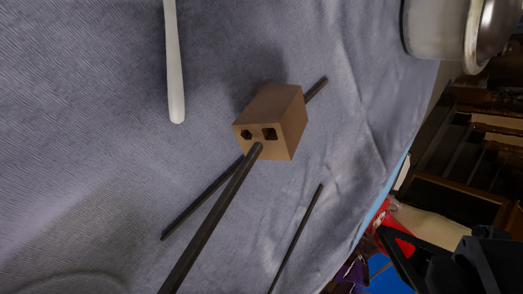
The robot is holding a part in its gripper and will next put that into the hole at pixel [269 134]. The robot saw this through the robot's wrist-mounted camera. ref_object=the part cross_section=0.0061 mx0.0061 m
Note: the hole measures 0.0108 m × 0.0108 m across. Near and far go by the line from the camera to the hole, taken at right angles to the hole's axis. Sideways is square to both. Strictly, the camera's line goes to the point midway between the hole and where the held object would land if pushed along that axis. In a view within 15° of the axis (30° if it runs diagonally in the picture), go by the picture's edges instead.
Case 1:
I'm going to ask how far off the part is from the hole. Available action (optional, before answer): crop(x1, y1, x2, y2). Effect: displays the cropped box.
crop(210, 100, 310, 200)
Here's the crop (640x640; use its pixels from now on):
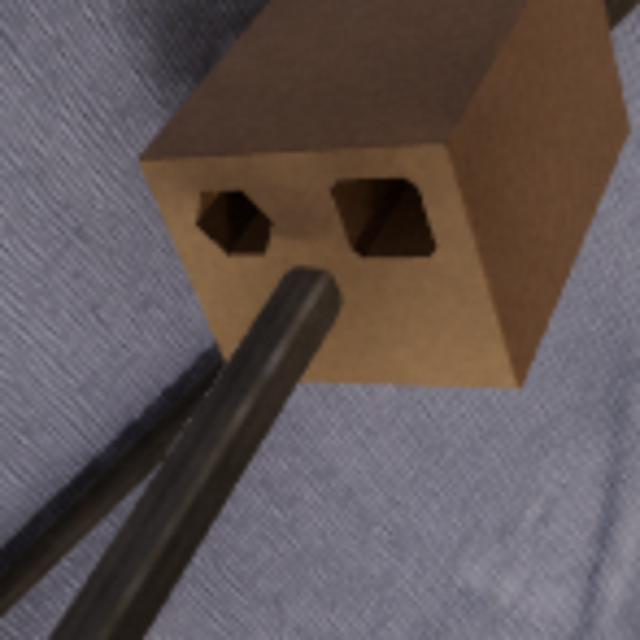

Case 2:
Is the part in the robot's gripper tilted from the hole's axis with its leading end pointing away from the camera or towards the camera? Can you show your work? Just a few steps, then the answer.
If it were straight, the part would be seen about 46° from end-on
It's seen about 53° from end-on
Its tail end leans 53 - 46 = 7° away from the camera, so its leading end points towards the camera
=> towards

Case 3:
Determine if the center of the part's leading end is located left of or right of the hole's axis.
left

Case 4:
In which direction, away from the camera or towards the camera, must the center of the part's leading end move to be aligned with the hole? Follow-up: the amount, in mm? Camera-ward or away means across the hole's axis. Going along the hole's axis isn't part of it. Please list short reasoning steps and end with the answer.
Leading end at (320, 280), hole at (383, 219)
Gap along the axis ≈ 6.4 mm
Pushed straight in, it lands at (341, 246)
Its miss has a component of 44.9 px away from the camera
Scale that way ≈ 6.44 px/mm
Offset = 44.9 / 6.44 = 7.0 mm
=> towards, 7.0 mm
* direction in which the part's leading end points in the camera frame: [0.42, -0.69, 0.59]
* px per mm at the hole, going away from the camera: 6.6
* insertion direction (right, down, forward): [0.37, -0.62, 0.69]
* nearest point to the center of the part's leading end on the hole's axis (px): (363, 253)
